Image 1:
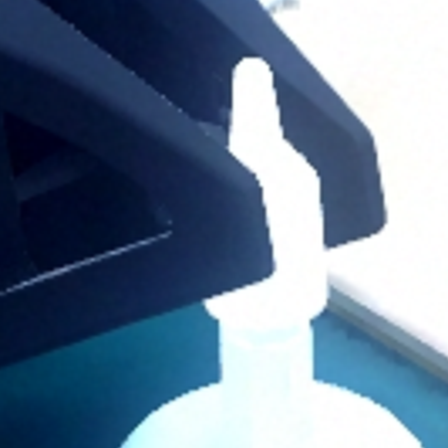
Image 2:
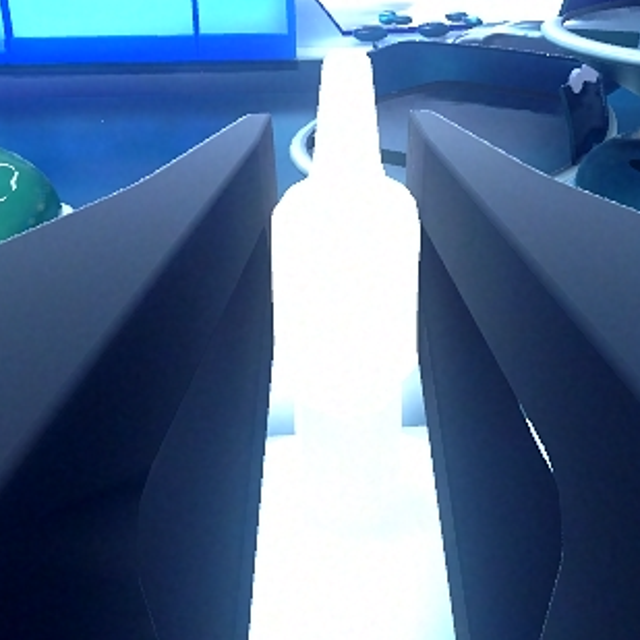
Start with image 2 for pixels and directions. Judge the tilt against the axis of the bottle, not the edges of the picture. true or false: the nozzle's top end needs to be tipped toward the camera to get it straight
false

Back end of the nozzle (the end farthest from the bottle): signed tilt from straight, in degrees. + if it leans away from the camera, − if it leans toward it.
-2.1°

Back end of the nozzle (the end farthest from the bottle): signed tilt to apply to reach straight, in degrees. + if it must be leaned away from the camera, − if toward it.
2.1°
